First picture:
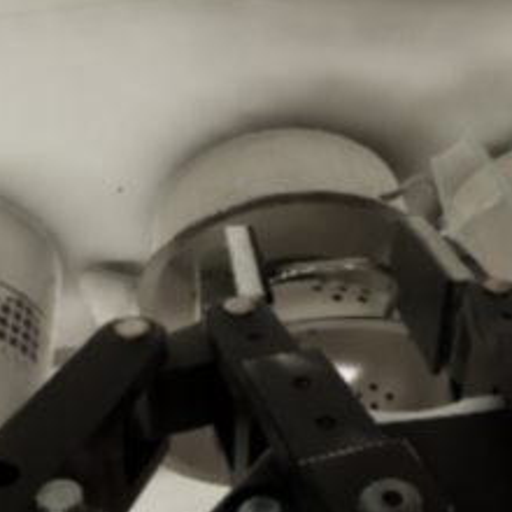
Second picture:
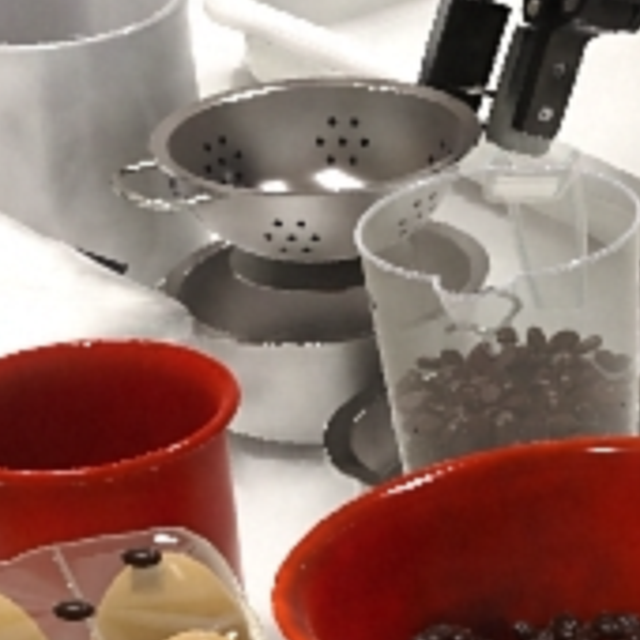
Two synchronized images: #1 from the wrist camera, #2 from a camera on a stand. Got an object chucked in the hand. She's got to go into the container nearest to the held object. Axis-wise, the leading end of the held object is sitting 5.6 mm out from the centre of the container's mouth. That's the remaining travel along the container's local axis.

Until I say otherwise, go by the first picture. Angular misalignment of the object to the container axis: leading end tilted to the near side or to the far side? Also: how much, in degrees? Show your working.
Leading end at x=289, y=312
10 mm back along its center line: x=292, y=337
If it were straight, that would be at x=292, y=338
The difference has a component of 0.7 px to the near side
At about 1.64 px/mm, that's 0.7 / 1.64 = 0.4 mm
Its rear end leans asin(0.4 / 10) = 2° that way, so its leading end points to the far side
Answer: far side, 2 degrees
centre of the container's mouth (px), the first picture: x=289, y=298
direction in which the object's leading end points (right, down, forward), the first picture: [0.02, -0.63, 0.78]
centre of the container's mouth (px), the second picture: x=324, y=276
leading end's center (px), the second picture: x=321, y=259
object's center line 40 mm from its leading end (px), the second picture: x=314, y=135
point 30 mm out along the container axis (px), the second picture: x=315, y=185
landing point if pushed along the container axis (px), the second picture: x=323, y=276
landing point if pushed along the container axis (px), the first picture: x=287, y=298
